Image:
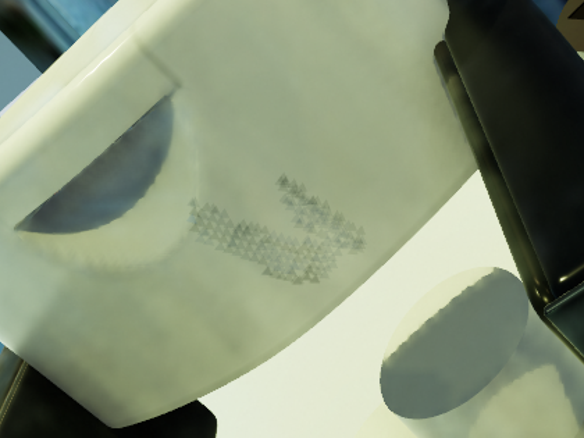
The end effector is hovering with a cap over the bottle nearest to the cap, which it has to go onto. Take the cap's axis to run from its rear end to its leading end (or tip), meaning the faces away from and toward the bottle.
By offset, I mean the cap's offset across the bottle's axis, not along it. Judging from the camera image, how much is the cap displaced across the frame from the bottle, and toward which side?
3.6 mm toward the left

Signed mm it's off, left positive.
3.6 mm

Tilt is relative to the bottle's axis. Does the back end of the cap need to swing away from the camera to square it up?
Yes

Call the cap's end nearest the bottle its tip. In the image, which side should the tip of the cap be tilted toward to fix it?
Left

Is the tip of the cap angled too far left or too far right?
Too far right

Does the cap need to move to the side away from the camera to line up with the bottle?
Yes

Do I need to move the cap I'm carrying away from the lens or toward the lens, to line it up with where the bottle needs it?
I need to move it away from the lens.
